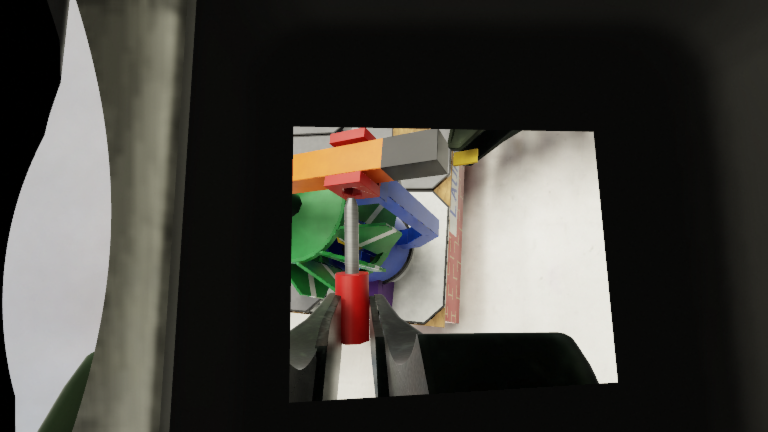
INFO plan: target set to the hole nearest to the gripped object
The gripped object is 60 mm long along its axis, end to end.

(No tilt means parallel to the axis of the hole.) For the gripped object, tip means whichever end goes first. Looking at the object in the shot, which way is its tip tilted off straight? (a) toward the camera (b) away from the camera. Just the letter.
a
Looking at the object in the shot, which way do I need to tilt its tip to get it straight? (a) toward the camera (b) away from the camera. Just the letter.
b
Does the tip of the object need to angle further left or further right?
Further right
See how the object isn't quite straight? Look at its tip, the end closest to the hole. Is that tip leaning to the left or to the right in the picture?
Left
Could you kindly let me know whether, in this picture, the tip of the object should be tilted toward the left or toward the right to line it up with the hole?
The tip should be tilted toward the right.
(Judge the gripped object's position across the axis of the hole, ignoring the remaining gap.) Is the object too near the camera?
Yes
